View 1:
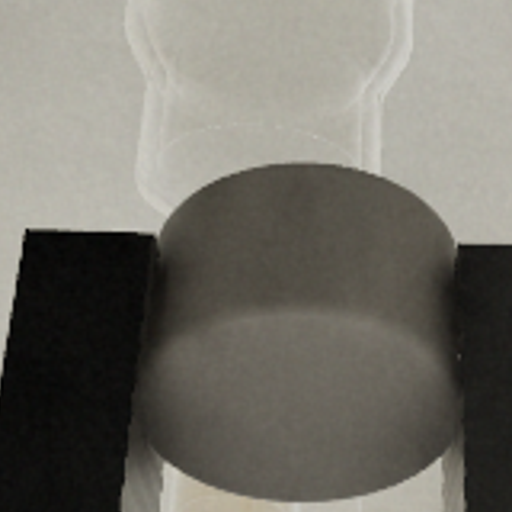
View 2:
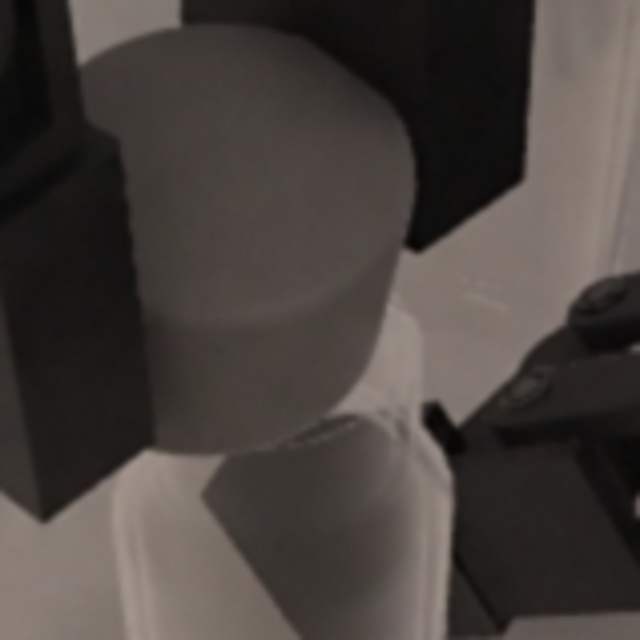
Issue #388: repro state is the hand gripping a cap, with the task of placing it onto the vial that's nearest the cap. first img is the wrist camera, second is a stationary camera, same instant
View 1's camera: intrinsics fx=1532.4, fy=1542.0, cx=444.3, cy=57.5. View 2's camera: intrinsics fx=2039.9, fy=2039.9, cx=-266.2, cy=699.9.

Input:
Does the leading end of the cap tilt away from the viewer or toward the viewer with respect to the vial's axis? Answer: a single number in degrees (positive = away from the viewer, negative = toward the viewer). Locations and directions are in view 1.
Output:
13

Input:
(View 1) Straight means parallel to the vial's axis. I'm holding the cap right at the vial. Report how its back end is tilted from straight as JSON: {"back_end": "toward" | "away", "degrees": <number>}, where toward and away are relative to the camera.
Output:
{"back_end": "toward", "degrees": 13}

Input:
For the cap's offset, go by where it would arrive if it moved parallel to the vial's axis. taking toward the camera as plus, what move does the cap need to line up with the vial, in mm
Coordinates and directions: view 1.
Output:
+2 mm

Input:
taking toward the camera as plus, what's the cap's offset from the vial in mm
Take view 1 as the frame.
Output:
-2 mm

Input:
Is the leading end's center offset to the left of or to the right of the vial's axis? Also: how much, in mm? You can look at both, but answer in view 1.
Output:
Right, 3 mm

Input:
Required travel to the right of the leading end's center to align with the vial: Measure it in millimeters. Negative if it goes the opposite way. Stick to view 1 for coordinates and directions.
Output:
-3
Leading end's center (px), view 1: (307, 262)
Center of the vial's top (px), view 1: (257, 203)
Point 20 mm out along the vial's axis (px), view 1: (236, 503)
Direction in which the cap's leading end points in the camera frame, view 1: [-0.01, -0.68, 0.74]
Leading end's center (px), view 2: (195, 312)
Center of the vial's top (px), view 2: (272, 338)
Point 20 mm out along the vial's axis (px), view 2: (257, 41)
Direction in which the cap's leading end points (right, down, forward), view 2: [0.11, 0.47, 0.88]
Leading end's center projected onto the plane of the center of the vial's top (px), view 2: (198, 350)
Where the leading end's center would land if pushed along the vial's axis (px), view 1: (309, 222)
